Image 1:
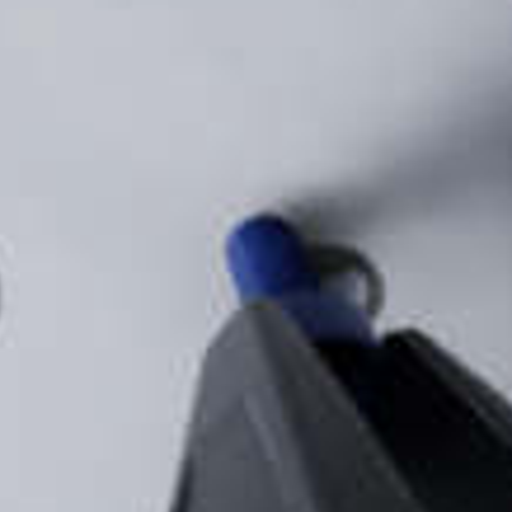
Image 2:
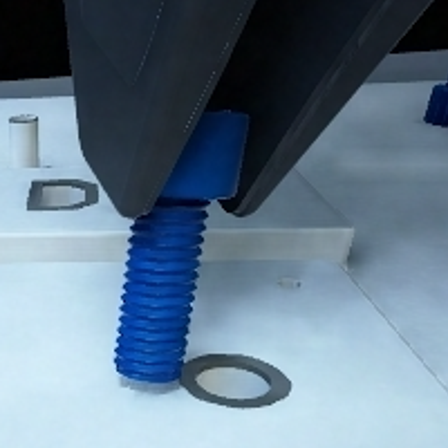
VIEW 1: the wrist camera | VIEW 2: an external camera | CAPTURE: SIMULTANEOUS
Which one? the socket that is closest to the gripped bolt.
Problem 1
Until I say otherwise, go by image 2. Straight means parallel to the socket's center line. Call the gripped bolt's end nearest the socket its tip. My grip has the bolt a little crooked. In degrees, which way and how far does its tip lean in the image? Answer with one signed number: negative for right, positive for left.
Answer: 2°
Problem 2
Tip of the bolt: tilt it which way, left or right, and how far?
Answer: 2° to the right
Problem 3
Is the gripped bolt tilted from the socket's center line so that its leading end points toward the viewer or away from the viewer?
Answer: Toward
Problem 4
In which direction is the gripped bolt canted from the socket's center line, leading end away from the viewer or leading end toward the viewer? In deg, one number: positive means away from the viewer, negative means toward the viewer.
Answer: -12
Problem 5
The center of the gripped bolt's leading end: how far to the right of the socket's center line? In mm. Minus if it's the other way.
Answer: -10
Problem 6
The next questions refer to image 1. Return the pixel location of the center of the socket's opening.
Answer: (327, 293)
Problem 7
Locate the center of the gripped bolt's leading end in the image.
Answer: (261, 245)
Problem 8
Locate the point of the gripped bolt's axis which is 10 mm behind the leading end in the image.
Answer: (280, 292)
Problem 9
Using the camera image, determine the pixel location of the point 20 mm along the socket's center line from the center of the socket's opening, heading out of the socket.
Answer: (339, 415)
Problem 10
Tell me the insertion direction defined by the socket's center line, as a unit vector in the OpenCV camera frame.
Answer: [0.08, -0.35, 0.93]
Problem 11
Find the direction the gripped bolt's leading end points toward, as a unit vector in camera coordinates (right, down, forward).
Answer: [-0.12, -0.27, 0.96]
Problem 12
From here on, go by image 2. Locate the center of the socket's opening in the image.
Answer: (232, 379)
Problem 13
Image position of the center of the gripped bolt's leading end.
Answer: (146, 370)
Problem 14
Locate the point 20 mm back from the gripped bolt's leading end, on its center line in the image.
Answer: (172, 195)
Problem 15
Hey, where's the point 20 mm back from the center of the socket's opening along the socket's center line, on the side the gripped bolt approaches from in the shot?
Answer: (262, 214)
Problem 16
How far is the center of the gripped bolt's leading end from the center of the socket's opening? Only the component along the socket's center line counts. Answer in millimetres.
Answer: 2 mm
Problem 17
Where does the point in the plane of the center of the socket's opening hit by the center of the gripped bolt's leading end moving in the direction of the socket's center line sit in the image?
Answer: (145, 382)
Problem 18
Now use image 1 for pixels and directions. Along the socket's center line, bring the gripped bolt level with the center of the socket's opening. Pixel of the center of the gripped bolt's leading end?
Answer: (261, 237)
